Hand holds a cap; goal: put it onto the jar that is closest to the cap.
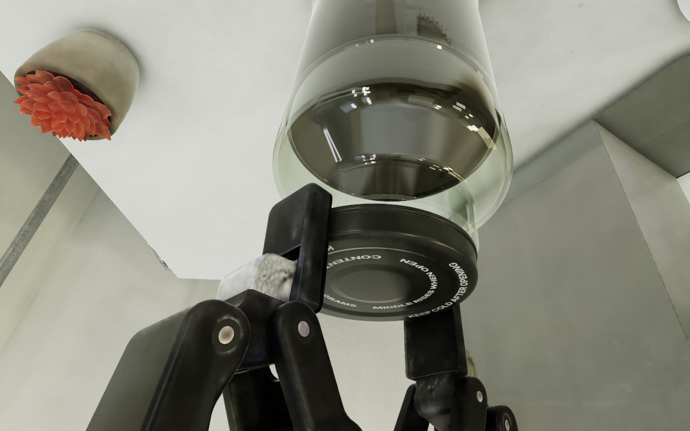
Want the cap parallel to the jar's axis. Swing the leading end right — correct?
Yes

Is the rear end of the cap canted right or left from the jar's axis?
Right

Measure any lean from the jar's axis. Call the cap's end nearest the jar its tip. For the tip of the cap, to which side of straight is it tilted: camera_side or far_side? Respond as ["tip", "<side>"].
["tip", "camera_side"]

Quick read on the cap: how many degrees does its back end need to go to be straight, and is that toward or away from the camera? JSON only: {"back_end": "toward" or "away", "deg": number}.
{"back_end": "toward", "deg": 3}

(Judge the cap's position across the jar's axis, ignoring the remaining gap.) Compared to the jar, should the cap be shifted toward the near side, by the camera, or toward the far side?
Toward the near side, 2.9 mm.

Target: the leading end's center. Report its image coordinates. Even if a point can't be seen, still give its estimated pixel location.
(374, 260)

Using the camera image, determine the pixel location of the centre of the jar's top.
(386, 251)

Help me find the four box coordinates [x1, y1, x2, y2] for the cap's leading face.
[276, 202, 476, 299]

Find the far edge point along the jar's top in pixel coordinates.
(384, 292)

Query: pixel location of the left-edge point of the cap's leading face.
(277, 259)

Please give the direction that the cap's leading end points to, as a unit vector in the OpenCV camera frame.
[0.05, -0.82, 0.57]

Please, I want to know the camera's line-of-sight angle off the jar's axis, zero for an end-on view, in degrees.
58 degrees

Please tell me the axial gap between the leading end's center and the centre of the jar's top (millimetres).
2.2 mm

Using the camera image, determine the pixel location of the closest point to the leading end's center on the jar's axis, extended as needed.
(386, 256)

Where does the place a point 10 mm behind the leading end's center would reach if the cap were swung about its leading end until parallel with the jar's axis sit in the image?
(373, 286)

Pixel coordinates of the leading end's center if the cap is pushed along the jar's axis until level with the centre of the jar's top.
(374, 255)
